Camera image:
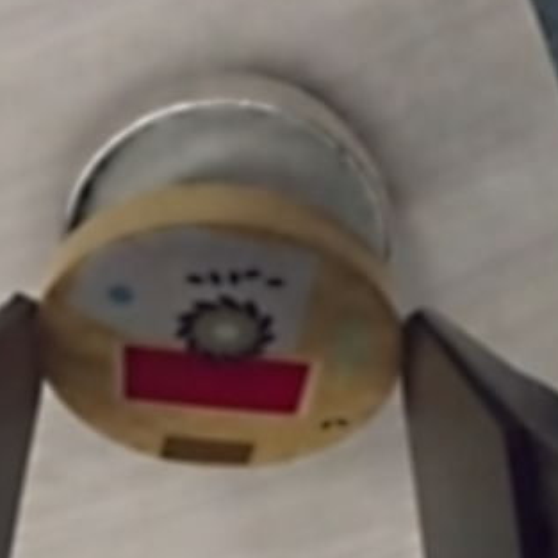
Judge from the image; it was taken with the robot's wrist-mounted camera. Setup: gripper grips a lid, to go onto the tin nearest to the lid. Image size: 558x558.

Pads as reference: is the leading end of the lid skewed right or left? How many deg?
1° right
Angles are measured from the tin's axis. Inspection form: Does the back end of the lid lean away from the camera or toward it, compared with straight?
The back end leans 14° away from the camera.
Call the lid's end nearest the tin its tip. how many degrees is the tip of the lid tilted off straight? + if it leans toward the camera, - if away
+14°
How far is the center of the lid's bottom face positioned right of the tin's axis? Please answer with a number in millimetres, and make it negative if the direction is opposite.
-0.3
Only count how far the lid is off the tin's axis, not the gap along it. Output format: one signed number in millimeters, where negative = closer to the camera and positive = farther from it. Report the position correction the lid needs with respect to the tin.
-9.8
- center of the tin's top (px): [224, 259]
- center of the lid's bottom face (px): [219, 330]
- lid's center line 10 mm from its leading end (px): [216, 369]
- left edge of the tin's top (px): [58, 251]
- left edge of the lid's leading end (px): [41, 318]
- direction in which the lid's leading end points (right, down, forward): [0.03, -0.61, 0.79]
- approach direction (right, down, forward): [0.00, -0.40, 0.92]
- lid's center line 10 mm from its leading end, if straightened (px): [218, 359]
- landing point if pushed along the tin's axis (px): [220, 301]
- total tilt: 14°
